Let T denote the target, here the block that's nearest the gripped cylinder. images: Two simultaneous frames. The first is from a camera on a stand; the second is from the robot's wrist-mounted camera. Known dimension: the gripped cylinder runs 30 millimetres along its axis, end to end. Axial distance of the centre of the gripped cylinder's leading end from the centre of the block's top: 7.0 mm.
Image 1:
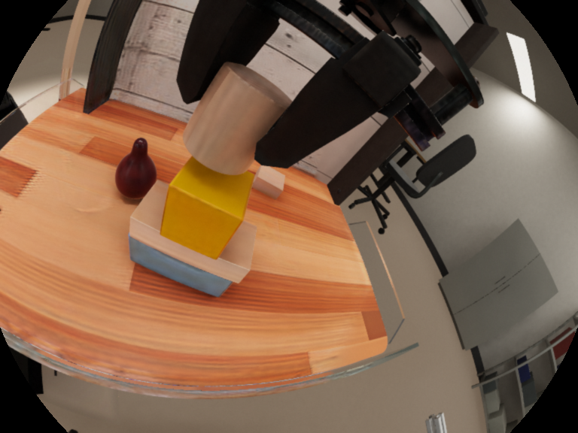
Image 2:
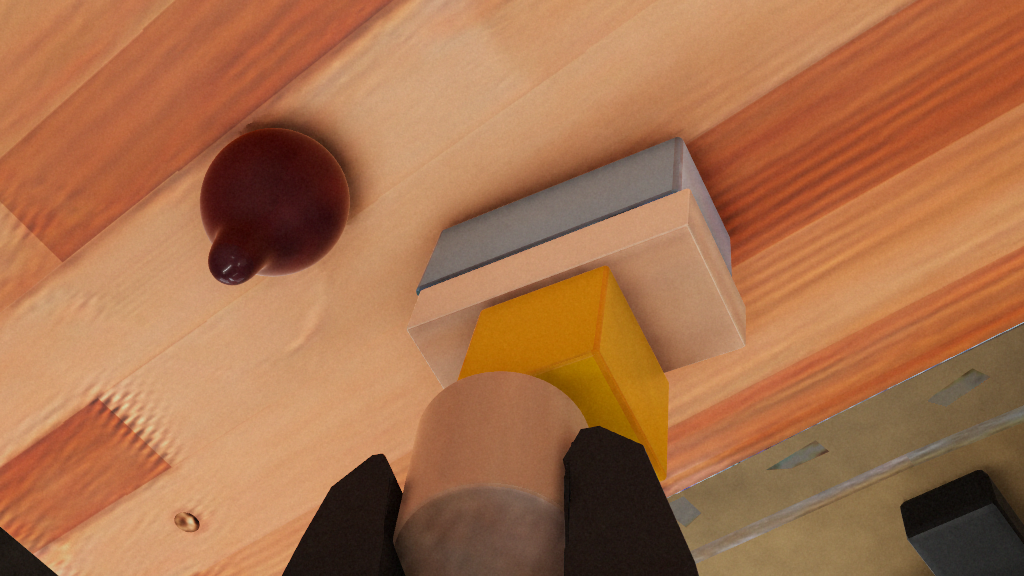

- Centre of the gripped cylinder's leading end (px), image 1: [217, 148]
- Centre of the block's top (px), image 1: [218, 178]
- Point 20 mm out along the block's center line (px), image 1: [240, 134]
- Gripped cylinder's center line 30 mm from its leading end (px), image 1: [263, 83]
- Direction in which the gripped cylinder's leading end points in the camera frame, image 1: [-0.63, 0.57, 0.52]
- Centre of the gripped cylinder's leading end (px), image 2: [503, 444]
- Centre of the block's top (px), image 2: [558, 441]
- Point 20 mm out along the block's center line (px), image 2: [545, 520]
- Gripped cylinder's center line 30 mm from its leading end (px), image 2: [492, 567]
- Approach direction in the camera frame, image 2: [0.14, -0.50, 0.85]
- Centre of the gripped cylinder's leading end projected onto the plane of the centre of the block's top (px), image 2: [509, 419]
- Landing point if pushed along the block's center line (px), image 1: [210, 162]
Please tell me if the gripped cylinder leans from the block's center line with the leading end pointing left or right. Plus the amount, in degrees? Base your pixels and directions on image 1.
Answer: Left, 6°
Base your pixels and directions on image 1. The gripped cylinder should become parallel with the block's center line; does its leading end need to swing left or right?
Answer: Right
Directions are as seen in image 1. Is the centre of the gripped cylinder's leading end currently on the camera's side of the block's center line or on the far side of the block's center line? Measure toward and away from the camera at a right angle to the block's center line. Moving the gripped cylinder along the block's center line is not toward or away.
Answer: Far side
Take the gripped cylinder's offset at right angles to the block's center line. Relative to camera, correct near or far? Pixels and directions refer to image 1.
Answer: Near
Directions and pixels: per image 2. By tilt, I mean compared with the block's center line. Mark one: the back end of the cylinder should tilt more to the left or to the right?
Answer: left
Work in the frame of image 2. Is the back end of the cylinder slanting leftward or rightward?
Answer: It slants rightward.
